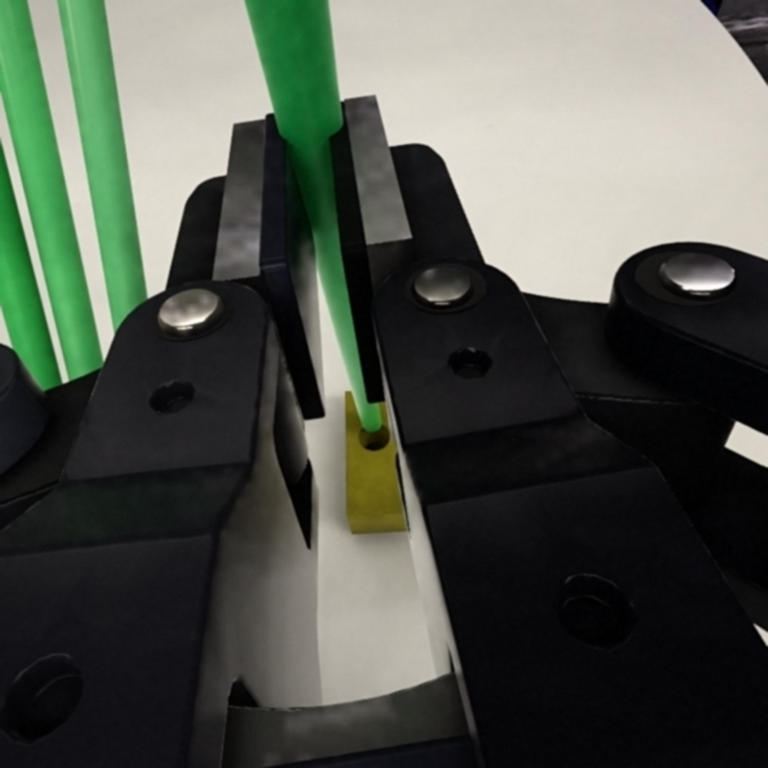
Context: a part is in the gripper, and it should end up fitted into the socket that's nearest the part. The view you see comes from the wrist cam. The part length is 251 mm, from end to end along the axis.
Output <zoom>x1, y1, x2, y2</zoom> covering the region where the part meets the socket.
<zoom>300, 360, 410, 470</zoom>
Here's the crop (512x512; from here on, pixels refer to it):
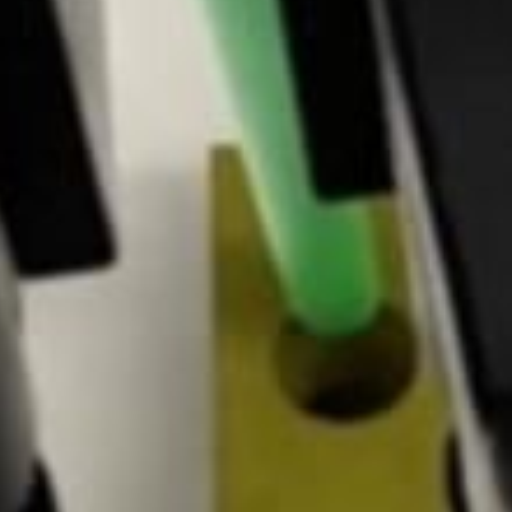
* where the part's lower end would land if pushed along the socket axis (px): (338, 317)
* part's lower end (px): (334, 292)
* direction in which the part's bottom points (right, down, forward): [0.02, 0.26, 0.97]
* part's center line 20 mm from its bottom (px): (325, 243)
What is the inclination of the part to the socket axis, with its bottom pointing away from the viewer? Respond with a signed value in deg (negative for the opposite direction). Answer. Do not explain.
15
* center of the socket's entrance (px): (345, 357)
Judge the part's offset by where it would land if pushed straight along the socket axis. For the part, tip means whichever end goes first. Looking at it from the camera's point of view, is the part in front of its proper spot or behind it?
behind
